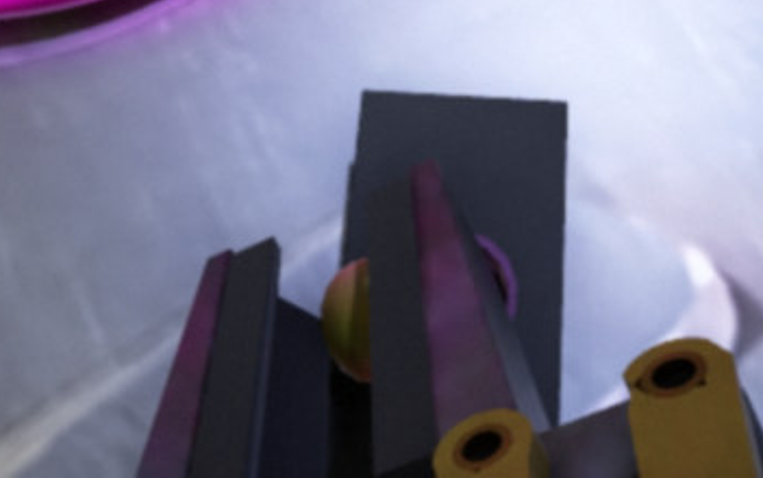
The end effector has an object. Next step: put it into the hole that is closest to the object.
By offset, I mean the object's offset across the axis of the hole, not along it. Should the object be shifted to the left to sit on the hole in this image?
No
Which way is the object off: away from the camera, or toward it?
toward
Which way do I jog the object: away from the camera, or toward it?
away
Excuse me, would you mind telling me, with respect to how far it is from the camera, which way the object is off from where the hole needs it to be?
Too near the camera
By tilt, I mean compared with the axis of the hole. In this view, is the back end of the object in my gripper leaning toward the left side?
Yes
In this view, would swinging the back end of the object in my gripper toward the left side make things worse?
Yes
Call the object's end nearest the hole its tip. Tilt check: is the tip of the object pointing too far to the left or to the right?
right
